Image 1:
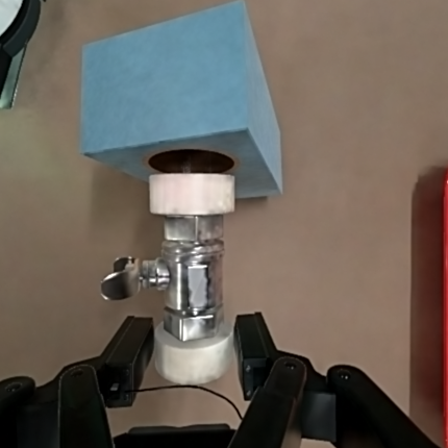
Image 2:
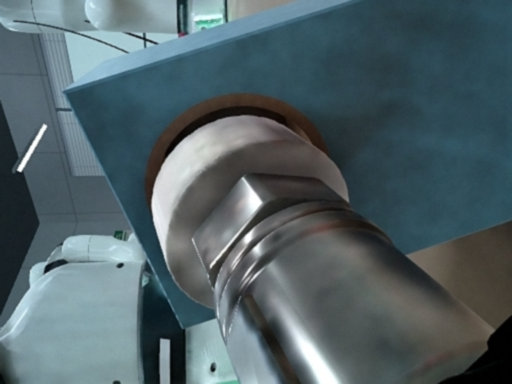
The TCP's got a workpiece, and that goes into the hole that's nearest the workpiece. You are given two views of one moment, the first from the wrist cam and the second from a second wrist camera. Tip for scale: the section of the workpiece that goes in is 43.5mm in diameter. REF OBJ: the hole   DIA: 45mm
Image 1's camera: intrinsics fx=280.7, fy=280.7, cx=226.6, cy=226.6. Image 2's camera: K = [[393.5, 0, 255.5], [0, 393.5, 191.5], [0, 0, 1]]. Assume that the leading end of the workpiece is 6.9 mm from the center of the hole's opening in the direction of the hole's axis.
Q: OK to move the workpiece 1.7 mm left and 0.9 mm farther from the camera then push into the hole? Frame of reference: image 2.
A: Not yet. That move goes the wrong way. Swing the workpiece's rear end 11° left and 5° closer to the camera, pivoting on its leading end. Move the workpiece 1.7 mm right and 0.9 mm farther from the camera. Then slide it straight in.
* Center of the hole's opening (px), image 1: (192, 164)
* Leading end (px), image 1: (192, 176)
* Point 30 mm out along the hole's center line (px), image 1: (192, 220)
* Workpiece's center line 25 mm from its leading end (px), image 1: (193, 223)
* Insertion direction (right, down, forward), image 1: [-0.02, -1.00, 0.09]
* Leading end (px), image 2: (237, 197)
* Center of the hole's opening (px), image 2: (241, 187)
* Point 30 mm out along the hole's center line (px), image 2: (260, 247)
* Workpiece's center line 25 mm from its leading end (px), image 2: (277, 251)
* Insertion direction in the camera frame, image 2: [-0.16, -0.43, 0.89]
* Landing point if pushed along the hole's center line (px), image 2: (234, 186)
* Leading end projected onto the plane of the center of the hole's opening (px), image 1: (192, 163)
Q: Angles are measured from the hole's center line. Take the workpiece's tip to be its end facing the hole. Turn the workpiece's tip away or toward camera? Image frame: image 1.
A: away
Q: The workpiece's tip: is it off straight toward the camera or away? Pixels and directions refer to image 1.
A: Toward, by 12°.
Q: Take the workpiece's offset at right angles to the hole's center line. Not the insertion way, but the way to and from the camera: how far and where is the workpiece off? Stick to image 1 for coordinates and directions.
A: 2.0 mm too close to the camera
